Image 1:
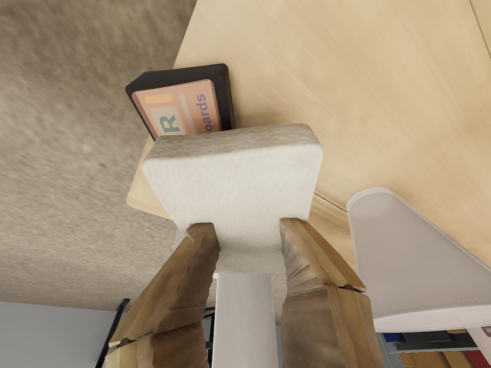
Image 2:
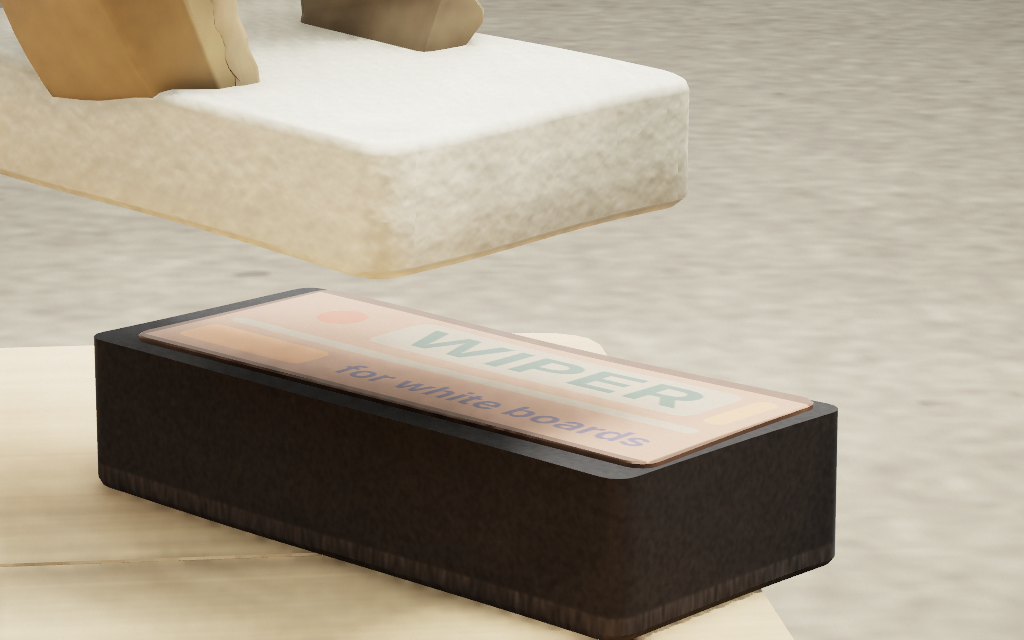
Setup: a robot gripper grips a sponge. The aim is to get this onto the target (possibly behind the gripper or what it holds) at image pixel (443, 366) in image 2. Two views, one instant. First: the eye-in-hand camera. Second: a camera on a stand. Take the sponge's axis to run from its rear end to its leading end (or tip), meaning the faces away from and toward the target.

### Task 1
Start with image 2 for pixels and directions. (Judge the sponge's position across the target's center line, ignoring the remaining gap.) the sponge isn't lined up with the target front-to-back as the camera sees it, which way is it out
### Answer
forward, toward the camera

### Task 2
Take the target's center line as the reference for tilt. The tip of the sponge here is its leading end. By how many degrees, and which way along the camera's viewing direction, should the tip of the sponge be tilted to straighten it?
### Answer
3° toward the camera

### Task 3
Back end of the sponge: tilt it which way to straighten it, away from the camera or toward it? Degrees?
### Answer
Away from the camera, 3°

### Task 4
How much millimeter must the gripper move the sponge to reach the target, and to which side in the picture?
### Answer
27 mm to the right

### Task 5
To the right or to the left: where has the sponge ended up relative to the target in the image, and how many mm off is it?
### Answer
To the left, 27 mm
